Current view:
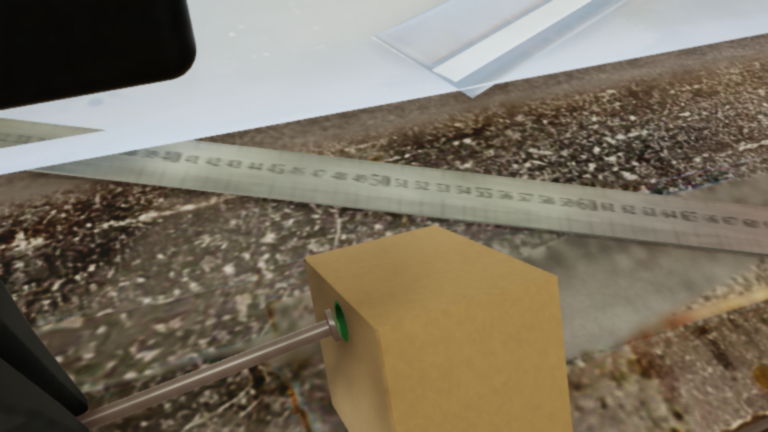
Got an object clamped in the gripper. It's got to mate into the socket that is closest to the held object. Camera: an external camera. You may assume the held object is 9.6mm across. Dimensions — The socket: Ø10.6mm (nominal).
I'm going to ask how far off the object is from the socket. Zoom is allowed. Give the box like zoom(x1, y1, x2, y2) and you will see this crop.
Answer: zoom(210, 240, 380, 410)
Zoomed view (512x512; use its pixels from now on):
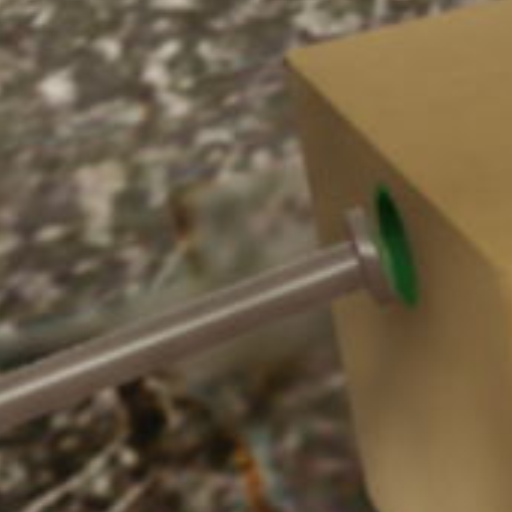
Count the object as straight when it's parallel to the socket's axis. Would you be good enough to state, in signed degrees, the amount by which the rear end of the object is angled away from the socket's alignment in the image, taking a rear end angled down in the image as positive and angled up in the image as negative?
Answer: +5°
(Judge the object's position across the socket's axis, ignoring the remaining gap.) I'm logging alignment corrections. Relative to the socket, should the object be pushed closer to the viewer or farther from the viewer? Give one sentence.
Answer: It should be pushed farther from the viewer.
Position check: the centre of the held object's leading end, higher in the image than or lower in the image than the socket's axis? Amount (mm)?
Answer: Lower, 0.4 mm
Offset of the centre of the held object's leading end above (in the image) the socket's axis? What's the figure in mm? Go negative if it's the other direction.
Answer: -0.4
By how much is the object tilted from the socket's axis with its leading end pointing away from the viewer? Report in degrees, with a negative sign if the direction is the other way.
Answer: -12
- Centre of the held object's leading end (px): (389,252)
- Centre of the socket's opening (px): (395,245)
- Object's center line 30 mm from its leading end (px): (79,372)
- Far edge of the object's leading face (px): (389,251)
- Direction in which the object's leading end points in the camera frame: [0.93, -0.35, 0.12]
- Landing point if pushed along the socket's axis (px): (401,248)
